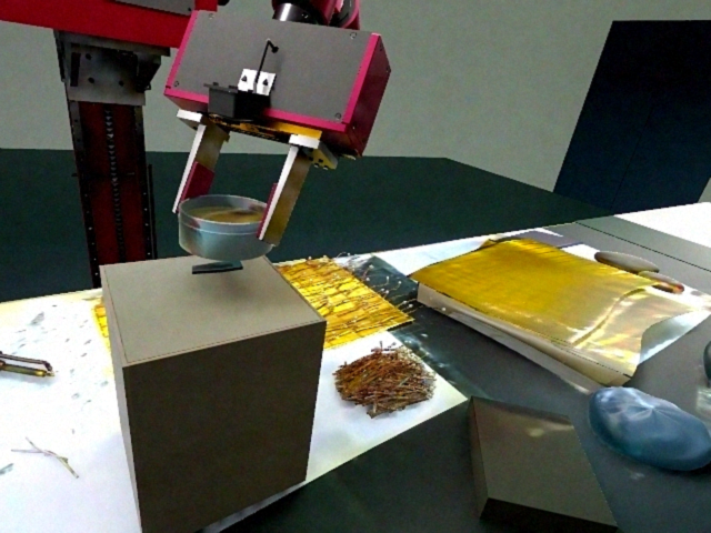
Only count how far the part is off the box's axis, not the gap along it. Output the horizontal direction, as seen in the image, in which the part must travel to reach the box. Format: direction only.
left
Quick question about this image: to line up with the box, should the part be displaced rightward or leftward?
It should be displaced leftward.
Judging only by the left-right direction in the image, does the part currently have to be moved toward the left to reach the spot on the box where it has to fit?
Yes
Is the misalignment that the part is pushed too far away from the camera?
Yes
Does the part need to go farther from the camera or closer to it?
Closer to the camera, by 19 mm.
